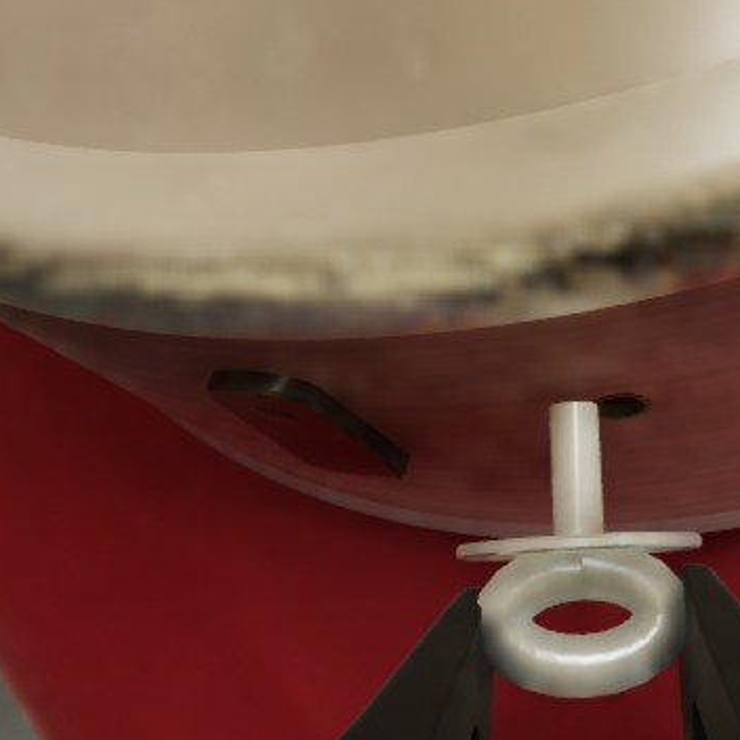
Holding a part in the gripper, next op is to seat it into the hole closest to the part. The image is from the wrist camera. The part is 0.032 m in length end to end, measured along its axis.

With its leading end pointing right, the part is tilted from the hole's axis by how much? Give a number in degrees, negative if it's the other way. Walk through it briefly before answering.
Leading end at (573, 406)
30 mm back along its center line: (585, 681)
If it were straight, that would be at (587, 680)
The difference has a component of 3.3 px left
At about 9.56 px/mm, that's 3.3 / 9.56 = 0.3 mm
Its tail end leans asin(0.3 / 30) = 1° that way, so its leading end points right
So: 1
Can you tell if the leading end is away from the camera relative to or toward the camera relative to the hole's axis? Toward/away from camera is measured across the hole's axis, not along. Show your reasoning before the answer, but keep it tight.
Leading end at (573, 406), hole at (620, 408)
Gap along the axis ≈ 2.7 mm
Pushed straight in, it lands at (572, 384)
Its miss has a component of 27.3 px toward the camera
Scale that way ≈ 3.17 px/mm
Offset = 27.3 / 3.17 = 8.6 mm
So: Toward
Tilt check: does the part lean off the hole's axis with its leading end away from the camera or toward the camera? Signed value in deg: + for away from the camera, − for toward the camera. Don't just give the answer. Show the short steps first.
If it were straight, the part would be seen about 68° from end-on
It's seen about 80° from end-on
Its tail end leans 80 - 68 = 12° away from the camera, so its leading end points toward the camera
So: -12
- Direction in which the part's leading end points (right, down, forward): [-0.05, -0.96, 0.27]
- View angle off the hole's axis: 68°
